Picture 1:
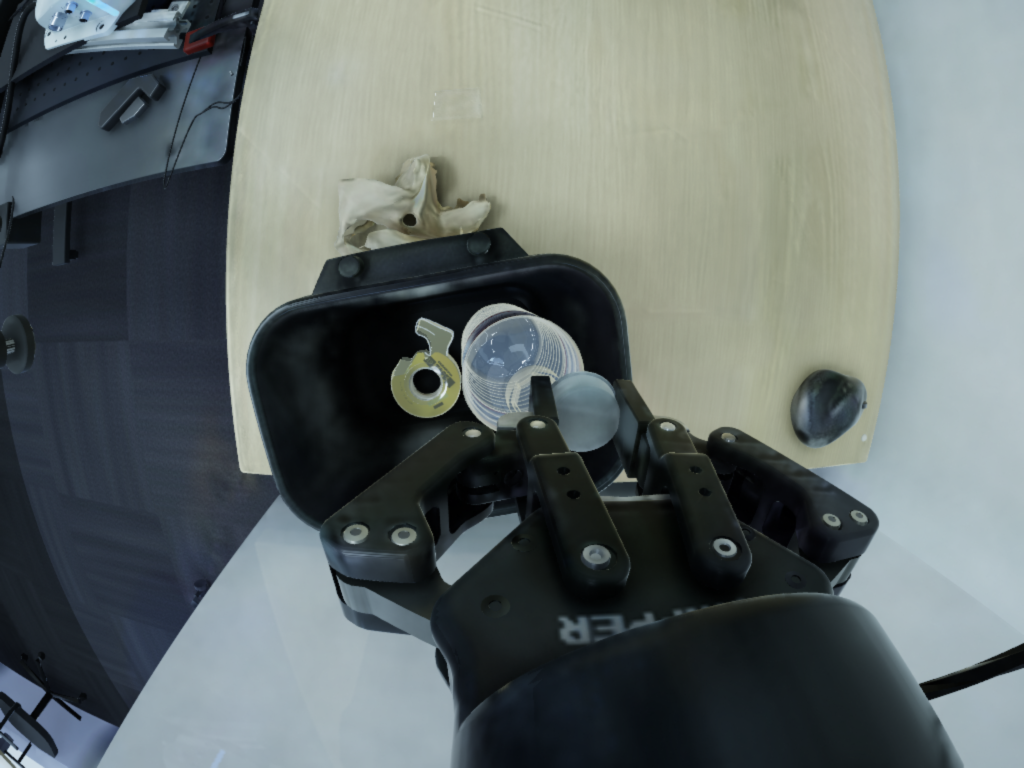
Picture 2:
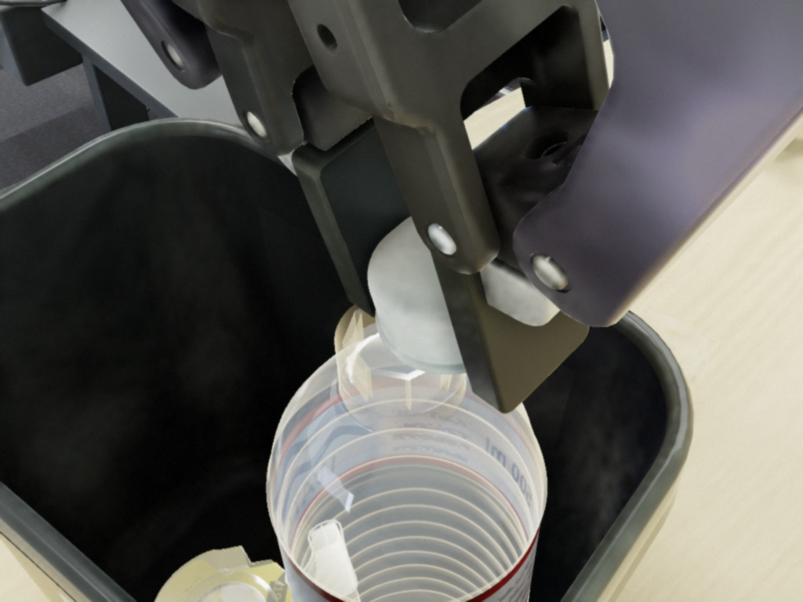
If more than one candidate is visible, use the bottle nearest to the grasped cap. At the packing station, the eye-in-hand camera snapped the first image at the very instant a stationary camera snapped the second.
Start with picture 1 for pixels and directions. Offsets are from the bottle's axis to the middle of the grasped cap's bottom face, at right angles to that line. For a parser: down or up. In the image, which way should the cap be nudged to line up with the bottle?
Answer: down

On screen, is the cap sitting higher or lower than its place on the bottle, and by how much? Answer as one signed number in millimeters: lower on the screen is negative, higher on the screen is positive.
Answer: +2.3 mm

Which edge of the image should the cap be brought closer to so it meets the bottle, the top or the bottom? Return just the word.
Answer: bottom

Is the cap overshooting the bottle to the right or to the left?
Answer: right

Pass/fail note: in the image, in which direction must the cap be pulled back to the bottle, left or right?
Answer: Left

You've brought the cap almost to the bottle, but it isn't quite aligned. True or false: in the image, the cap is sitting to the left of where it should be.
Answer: False

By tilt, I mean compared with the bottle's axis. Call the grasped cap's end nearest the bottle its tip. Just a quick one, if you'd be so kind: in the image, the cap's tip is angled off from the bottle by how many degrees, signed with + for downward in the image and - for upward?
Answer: -10.0°

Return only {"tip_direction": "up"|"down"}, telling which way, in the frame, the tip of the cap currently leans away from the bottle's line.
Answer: {"tip_direction": "up"}

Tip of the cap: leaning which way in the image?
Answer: Right
